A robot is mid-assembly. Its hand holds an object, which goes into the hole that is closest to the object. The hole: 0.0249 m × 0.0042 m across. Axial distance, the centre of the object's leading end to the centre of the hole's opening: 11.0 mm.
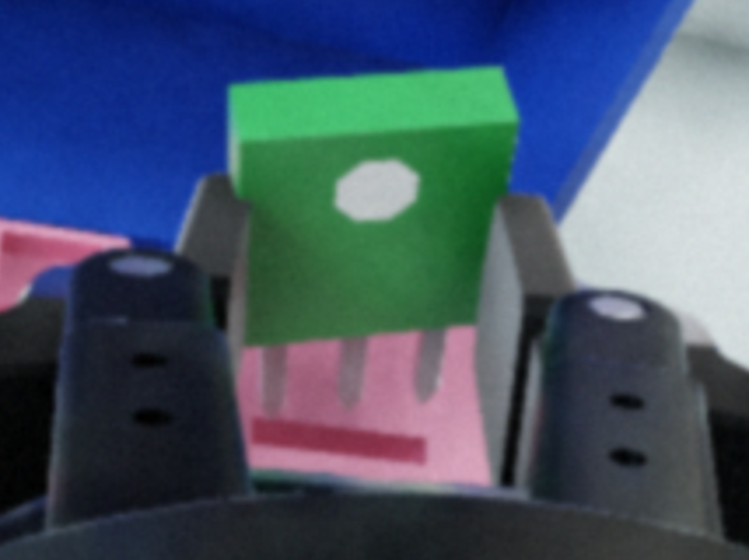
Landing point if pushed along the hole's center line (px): [325, 440]
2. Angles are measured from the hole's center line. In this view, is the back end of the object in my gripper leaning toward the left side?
Yes
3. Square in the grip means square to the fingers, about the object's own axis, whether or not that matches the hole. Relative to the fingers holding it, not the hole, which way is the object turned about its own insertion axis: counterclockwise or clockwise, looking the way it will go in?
Counterclockwise
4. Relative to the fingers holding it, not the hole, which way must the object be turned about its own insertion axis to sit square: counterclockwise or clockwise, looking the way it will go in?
Clockwise
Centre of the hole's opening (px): [340, 441]
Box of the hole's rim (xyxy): [251, 418, 426, 462]
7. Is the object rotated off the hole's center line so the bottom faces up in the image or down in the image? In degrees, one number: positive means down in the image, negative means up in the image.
+13
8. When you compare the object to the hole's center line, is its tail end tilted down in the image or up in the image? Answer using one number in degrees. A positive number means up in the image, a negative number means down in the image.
+13
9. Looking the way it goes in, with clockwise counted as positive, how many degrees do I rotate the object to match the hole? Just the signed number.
+9
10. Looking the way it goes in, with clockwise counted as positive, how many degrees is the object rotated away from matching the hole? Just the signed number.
-9
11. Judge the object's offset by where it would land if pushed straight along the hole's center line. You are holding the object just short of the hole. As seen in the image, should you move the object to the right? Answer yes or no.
Yes
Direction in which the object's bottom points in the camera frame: [-0.09, 0.68, 0.72]
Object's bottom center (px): [347, 408]
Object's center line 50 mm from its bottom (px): [372, 129]
